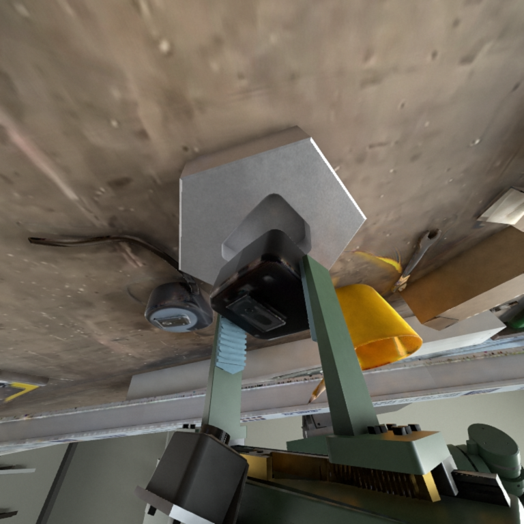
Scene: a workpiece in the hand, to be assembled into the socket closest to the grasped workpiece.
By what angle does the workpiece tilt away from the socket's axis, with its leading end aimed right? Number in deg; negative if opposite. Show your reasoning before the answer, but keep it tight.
Leading end at [271, 279]
30 mm back along its center line: [265, 312]
If it were straight, that would be at [278, 313]
The difference has a component of 12.2 px left
At about 1.5 px/mm, that's 12.2 / 1.5 = 8.1 mm
Its tail end leans asin(8.1 / 30) = 16° that way, so its leading end points right
Final answer: 16
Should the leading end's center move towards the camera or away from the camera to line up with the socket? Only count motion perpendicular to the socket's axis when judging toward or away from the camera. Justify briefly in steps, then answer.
Leading end at [271, 279], socket at [269, 245]
Gap along the axis ≈ 34.9 mm
Pushed straight in, it lands at [264, 249]
Its miss has a component of 3.3 px away from the camera
Scale that way ≈ 0.85 px/mm
Offset = 3.3 / 0.85 = 3.9 mm
Final answer: Towards
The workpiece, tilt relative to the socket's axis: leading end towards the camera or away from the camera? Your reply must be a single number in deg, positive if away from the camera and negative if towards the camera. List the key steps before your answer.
Leading end at [271, 279]
30 mm back along its center line: [265, 312]
If it were straight, that would be at [278, 313]
The difference has a component of 2.0 px towards the camera
At about 0.79 px/mm, that's 2.0 / 0.79 = 2.5 mm
Its tail end leans asin(2.5 / 30) = 5° that way, so its leading end points away from the camera
Final answer: 5
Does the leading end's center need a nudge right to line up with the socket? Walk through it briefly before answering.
Leading end at [271, 279], socket at [269, 245]
Gap along the axis ≈ 34.9 mm
Pushed straight in, it lands at [264, 249]
Its miss has a component of 5.0 px left
Scale that way ≈ 1.12 px/mm
Offset = 5.0 / 1.12 = 4.5 mm
Final answer: Yes
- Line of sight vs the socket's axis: 41°
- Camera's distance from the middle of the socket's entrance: 17.7 cm
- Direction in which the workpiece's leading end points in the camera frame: [0.16, -0.67, 0.73]
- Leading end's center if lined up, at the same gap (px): [276, 274]
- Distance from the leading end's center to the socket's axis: 5.9 mm
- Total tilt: 16°
